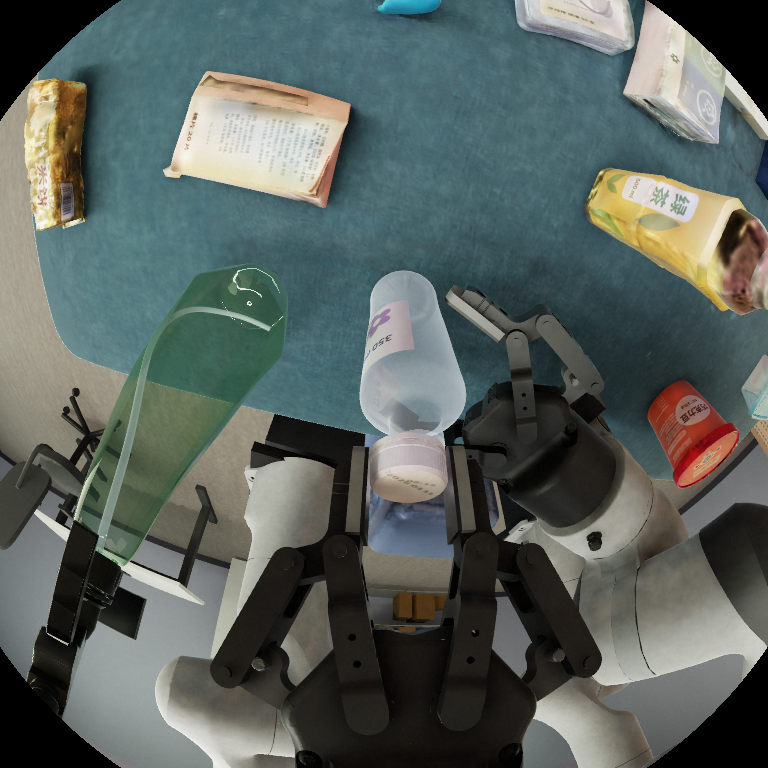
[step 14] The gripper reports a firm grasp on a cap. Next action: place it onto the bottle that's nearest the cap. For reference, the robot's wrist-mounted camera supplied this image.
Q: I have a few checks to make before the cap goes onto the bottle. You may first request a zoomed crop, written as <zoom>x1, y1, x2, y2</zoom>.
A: <zoom>350, 390, 500, 540</zoom>
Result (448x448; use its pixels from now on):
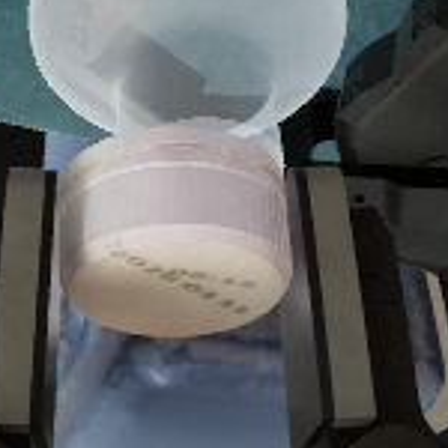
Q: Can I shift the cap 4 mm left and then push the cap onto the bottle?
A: Not yet. That move goes the wrong way. Tilt the cap's tail end 4.9° closer to the camera, pivoting on its leading end. Move the cap 4 mm right. Then guide it straight on.
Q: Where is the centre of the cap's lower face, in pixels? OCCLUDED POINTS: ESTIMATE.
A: (172, 190)
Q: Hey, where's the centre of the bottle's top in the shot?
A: (200, 173)
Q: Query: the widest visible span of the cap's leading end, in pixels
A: 224 px
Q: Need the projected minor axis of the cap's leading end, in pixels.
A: 120 px
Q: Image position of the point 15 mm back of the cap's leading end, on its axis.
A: (174, 281)
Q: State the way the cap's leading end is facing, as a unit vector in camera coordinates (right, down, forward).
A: [0.02, -0.71, 0.71]
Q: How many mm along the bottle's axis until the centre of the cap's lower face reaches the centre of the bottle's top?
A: 3 mm
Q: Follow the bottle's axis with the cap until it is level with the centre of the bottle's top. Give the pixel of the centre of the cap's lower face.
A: (171, 173)
